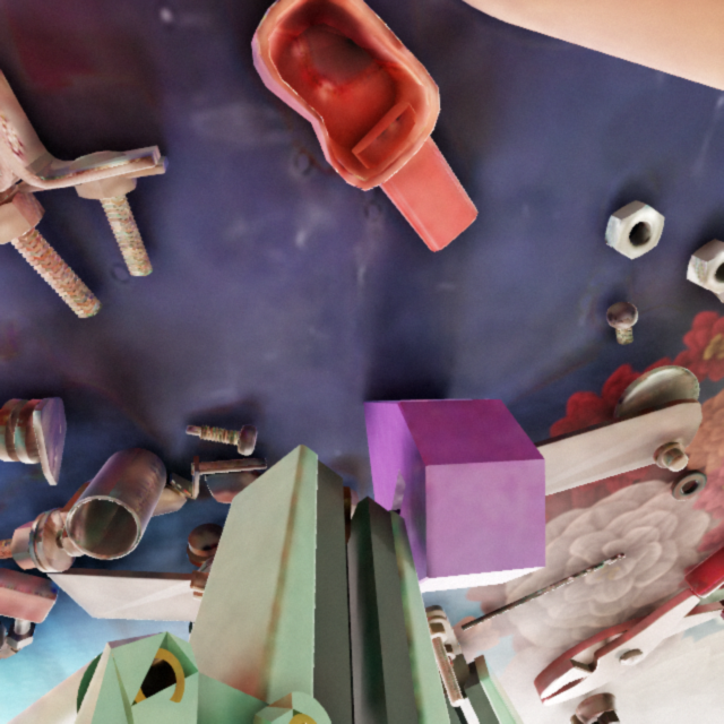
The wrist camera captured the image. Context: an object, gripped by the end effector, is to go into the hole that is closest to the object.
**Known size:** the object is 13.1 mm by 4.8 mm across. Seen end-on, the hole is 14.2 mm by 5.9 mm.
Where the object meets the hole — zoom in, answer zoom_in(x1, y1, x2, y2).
zoom_in(310, 440, 460, 590)
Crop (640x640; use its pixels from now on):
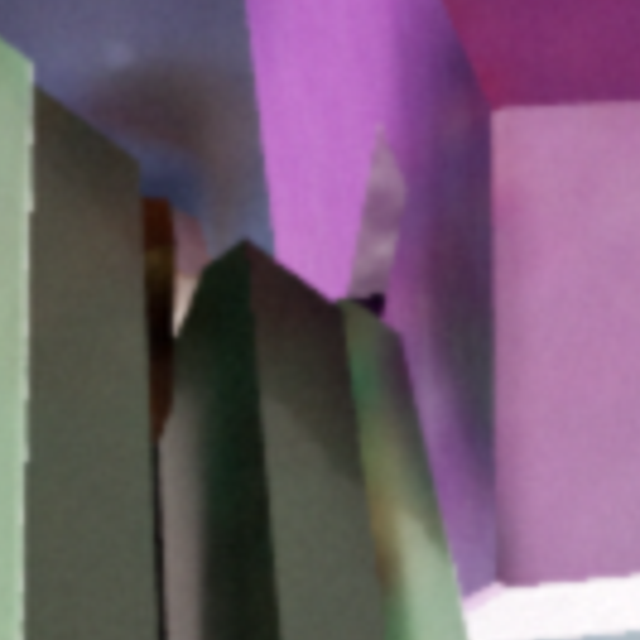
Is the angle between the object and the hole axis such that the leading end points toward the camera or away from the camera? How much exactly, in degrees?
6.0 degrees toward
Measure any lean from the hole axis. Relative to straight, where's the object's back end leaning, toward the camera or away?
It's leaning away from the camera.
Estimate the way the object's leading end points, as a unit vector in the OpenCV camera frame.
[0.99, -0.03, 0.13]
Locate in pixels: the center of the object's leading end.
(169, 322)
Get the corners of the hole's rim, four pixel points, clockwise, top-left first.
(379, 117), (407, 189), (370, 376), (345, 301)
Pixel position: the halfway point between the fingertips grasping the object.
(44, 340)
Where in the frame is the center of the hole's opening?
(374, 247)
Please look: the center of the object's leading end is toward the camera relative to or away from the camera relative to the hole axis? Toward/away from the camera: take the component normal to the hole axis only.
toward
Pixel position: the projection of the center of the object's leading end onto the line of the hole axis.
(136, 264)
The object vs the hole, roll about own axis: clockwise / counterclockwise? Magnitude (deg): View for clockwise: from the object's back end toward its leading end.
4.1 degrees counterclockwise
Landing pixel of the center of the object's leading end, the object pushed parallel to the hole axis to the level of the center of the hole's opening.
(424, 303)
